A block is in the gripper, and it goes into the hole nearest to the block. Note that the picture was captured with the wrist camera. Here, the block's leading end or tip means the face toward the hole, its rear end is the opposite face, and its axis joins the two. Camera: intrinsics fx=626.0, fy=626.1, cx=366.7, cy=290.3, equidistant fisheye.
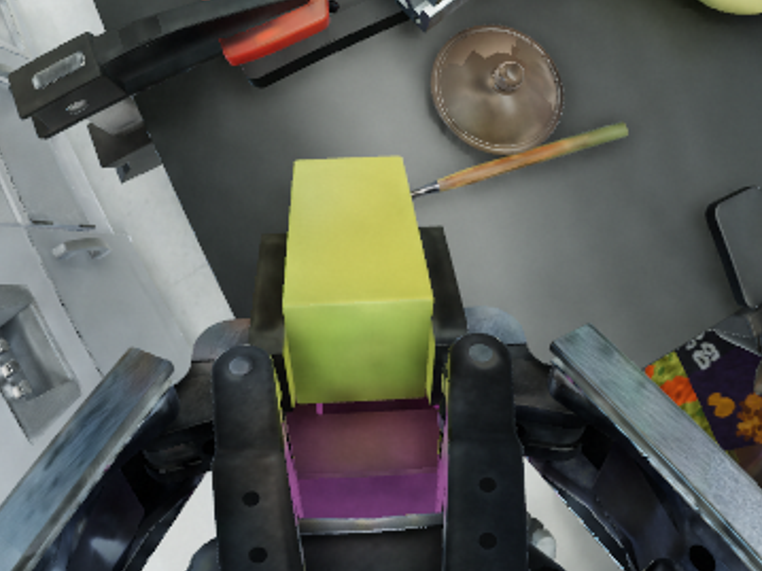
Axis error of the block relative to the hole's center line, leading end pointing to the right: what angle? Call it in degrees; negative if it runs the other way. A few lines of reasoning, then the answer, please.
Leading end at x=355, y=313
20 mm back along its center line: x=353, y=250
If it were straight, that would be at x=352, y=247
The difference has a component of 0.6 px to the right
At about 4.17 px/mm, that's 0.6 / 4.17 = 0.1 mm
Its rear end leans asin(0.1 / 20) = 0° that way
=> 0
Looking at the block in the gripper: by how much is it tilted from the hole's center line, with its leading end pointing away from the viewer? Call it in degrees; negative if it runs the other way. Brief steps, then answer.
If it were straight, the block would be seen about 53° from end-on
It's seen about 48° from end-on
Its rear end leans 53 - 48 = 5° toward the viewer, so its leading end points away from the viewer
=> 5
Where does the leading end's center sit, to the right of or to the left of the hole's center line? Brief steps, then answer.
Leading end at x=355, y=313, hole at x=374, y=328
Gap along the axis ≈ 5.5 mm
Pushed straight in, it lands at x=356, y=330
Its miss has a component of 18.6 px to the left
Scale that way ≈ 3.78 px/mm
Offset = 18.6 / 3.78 = 4.9 mm
=> Left
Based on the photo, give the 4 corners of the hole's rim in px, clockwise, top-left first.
x=320, y=268, x=418, y=264, x=447, y=407, x=316, y=414
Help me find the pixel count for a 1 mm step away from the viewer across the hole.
2.3
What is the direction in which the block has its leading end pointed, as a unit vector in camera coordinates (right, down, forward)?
[0.01, 0.77, 0.64]
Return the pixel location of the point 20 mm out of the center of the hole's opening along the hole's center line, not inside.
x=373, y=264
